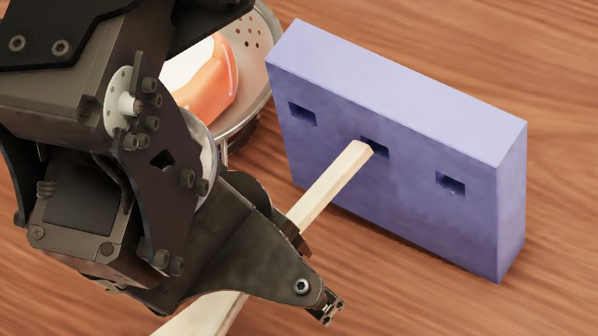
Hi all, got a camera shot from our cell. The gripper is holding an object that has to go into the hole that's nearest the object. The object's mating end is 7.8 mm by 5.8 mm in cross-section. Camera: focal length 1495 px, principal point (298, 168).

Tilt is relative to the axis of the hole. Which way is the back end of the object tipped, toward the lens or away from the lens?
Away from the lens
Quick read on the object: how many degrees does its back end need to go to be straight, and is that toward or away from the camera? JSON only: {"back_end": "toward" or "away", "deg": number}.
{"back_end": "toward", "deg": 11}
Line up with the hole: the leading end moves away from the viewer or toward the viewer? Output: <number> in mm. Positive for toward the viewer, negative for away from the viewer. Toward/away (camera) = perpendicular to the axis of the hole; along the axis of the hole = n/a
-3
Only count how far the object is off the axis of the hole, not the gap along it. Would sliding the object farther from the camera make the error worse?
No
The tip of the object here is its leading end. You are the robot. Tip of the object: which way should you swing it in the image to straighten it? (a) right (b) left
b
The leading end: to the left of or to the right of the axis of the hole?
Left
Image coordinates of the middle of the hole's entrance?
(374, 148)
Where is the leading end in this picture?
(365, 144)
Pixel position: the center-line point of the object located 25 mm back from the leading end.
(321, 193)
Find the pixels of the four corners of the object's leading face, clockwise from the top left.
(356, 136), (369, 144), (374, 153), (361, 144)
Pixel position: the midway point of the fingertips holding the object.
(267, 253)
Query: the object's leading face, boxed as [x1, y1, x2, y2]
[356, 136, 374, 153]
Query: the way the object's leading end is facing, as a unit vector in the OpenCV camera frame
[0.66, -0.73, 0.20]
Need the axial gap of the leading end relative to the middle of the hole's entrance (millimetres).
2
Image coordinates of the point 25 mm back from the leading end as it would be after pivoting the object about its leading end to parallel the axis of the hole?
(329, 195)
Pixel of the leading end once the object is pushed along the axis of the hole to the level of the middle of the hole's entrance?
(368, 140)
